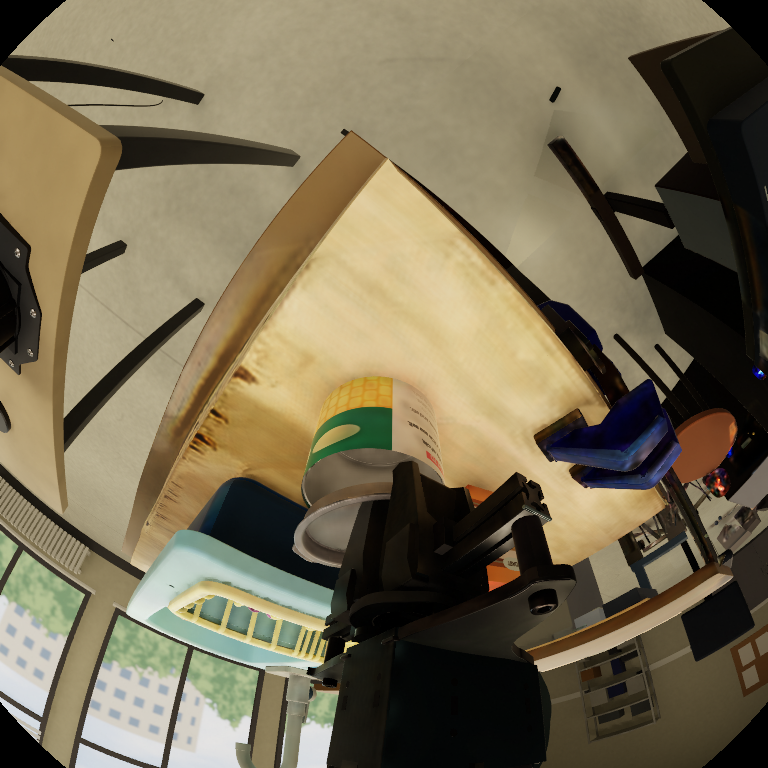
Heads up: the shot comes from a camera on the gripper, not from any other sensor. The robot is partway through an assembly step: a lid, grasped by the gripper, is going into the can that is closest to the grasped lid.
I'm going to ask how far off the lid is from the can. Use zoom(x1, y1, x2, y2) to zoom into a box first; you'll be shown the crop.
zoom(300, 380, 550, 630)
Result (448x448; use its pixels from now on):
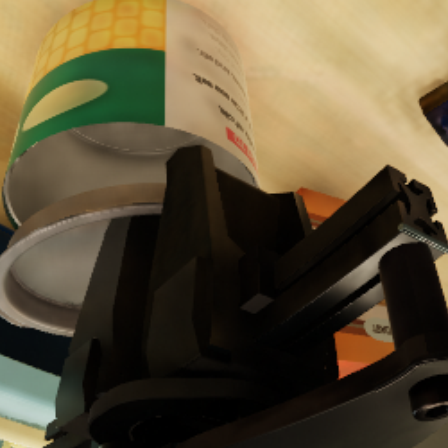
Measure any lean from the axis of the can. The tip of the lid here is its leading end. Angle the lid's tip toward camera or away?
away
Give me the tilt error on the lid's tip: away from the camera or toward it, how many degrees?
Toward the camera, 3°
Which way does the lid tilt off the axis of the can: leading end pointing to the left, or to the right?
left
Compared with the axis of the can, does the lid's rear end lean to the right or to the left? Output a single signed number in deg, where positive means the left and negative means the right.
-11
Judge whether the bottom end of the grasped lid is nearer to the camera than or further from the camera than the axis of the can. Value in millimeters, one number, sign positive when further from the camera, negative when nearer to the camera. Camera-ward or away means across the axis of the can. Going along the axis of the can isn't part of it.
1.0
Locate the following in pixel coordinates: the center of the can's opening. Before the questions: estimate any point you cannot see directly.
(131,208)
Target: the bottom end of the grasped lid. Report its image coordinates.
(127,252)
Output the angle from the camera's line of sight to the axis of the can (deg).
53 deg
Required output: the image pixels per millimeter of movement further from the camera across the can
2.4
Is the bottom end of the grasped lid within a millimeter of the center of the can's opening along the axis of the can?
no
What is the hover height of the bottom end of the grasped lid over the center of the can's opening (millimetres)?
12.9 mm
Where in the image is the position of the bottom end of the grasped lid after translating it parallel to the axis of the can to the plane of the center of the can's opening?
(129,210)
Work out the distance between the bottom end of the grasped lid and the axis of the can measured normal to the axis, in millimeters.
1.1 mm
